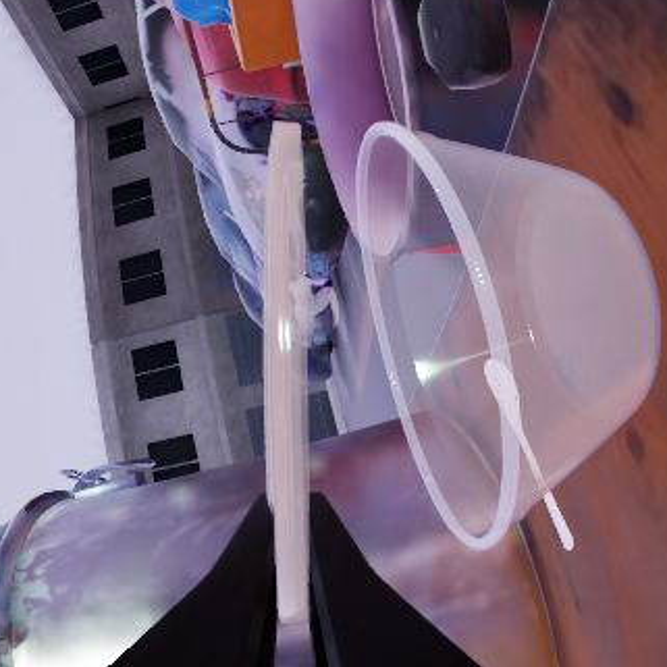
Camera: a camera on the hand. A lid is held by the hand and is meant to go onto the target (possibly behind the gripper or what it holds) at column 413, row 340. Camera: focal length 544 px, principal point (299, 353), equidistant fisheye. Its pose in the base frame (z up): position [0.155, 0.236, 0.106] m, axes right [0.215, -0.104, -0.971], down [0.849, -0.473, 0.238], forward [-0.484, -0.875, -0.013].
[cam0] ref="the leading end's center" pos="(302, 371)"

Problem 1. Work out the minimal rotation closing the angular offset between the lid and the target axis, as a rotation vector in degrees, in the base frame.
[6, 11, 0]
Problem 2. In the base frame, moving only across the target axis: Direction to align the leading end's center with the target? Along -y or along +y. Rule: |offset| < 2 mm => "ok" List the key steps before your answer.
Move down in the image ≈ -1.2 mm, along [0.89, -0.46, 0.00]
Move farther from the camera ≈ 13.4 mm, along [-0.46, -0.89, 0.00]
y: -1.2 × -0.46 + 13.4 × -0.89 = -11.4 mm
=> -y
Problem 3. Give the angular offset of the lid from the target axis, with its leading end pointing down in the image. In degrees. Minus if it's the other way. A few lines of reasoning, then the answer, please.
Leading end at (302, 371)
10 mm back along its center line: (268, 372)
If it were straight, that would be at (269, 380)
The difference has a component of 7.6 px up in the image
At about 3.38 px/mm, that's 7.6 / 3.38 = 2.2 mm
Its tail end leans asin(2.2 / 10) = 13° that way, so its leading end points down in the image
=> 13
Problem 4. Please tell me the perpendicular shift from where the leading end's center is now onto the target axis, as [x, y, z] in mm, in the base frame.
[-7.2, -11.4, 0.0]
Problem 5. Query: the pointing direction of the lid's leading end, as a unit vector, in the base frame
[0.20, -0.10, -0.97]
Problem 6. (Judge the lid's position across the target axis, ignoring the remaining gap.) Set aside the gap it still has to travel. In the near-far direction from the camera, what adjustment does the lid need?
Move it farther from the camera.
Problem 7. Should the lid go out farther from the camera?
Yes
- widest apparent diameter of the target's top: 438 px
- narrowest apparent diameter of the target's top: 110 px
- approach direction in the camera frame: [0.97, -0.24, 0.01]
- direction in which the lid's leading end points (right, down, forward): [1.00, -0.01, 0.01]
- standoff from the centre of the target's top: 37.7 mm
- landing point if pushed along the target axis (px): (423, 341)
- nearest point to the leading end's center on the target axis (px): (301, 368)
